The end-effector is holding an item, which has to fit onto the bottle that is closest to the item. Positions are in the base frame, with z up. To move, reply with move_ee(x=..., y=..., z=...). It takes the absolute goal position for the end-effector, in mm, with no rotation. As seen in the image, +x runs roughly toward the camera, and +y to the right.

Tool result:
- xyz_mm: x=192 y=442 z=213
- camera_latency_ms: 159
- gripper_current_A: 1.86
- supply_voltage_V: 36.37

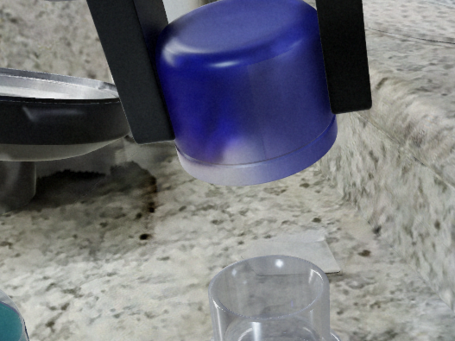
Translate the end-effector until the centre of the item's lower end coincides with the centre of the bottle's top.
move_ee(x=198, y=443, z=183)

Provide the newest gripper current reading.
1.86 A
